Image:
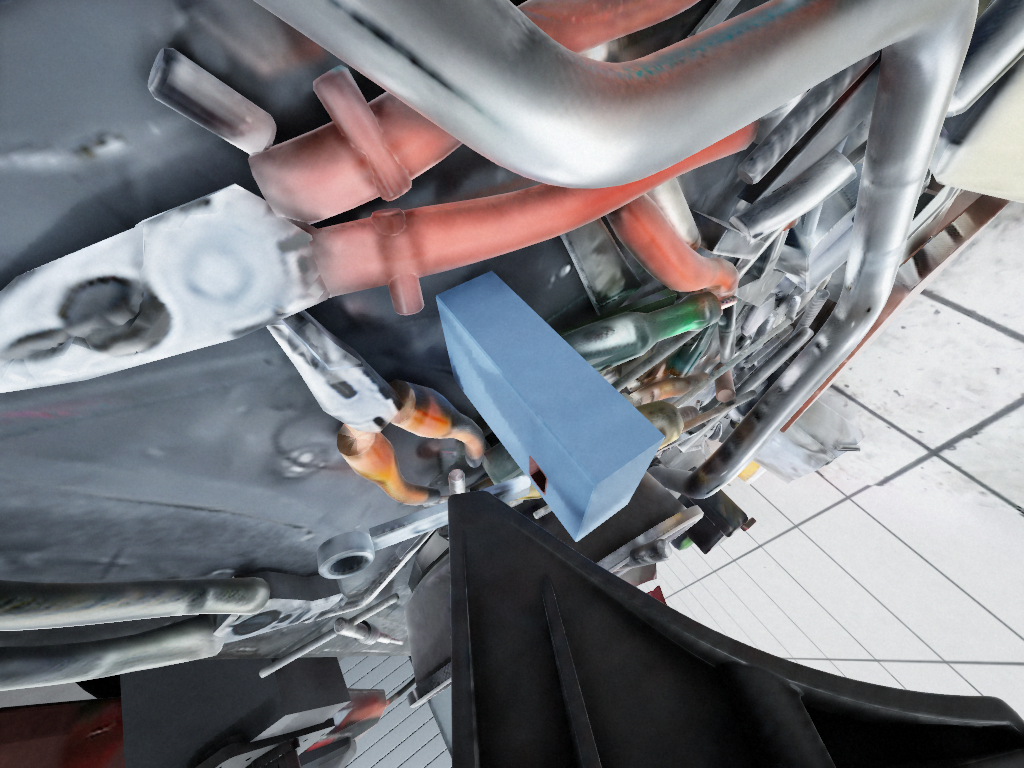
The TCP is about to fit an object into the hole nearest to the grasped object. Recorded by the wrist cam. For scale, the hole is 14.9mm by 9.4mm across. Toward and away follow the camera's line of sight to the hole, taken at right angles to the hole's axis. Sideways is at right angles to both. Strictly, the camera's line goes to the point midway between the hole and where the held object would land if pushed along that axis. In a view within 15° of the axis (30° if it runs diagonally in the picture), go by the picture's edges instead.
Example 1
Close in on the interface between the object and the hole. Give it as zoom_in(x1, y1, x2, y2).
zoom_in(470, 430, 570, 530)
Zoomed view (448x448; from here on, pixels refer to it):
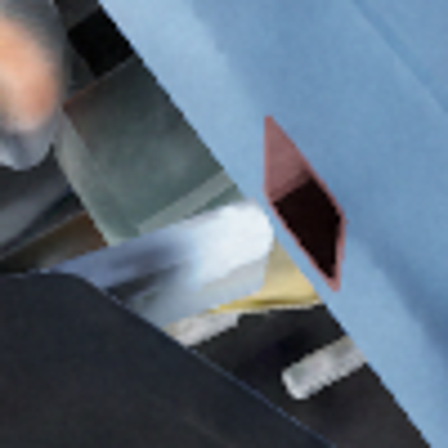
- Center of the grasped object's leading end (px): (256, 244)
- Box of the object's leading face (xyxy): [241, 192, 272, 295]
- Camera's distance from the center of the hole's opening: 14.9 cm
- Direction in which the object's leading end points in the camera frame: [0.91, -0.24, 0.33]
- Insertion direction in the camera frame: [0.83, -0.46, 0.32]
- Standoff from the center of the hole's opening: 7 mm
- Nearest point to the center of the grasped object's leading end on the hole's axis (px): (233, 250)
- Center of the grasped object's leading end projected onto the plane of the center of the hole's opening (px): (328, 197)
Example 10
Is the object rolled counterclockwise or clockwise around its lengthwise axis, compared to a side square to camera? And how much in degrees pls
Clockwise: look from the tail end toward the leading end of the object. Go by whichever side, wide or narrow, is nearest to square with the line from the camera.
Counterclockwise, 28°
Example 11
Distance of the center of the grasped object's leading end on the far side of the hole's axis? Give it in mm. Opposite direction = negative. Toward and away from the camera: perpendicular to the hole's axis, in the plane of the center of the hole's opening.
-8
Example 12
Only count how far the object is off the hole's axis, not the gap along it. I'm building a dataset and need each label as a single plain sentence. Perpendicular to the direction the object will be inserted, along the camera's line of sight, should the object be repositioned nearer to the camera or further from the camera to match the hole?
It should be repositioned further from the camera.
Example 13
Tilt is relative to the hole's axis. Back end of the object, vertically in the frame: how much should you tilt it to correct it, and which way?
13°, down
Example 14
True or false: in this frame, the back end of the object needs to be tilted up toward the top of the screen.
False
